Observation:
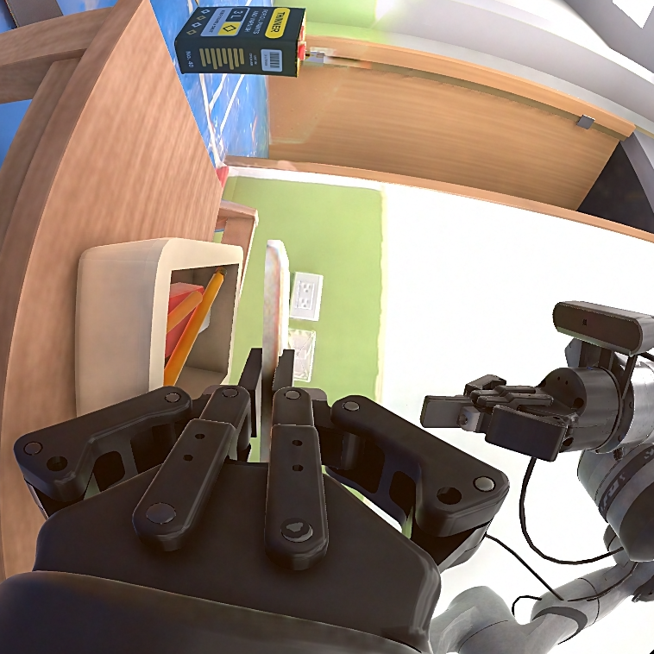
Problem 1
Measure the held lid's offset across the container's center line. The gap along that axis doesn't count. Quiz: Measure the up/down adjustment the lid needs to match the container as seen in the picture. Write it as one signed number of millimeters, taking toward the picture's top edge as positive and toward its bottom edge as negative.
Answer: -1.0 mm
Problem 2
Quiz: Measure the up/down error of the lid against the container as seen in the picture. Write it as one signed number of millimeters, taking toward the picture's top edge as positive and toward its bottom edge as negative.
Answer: +1.0 mm
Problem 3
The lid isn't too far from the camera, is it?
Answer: Yes, it is.
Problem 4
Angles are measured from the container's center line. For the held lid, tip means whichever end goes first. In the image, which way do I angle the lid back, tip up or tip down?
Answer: Tip up
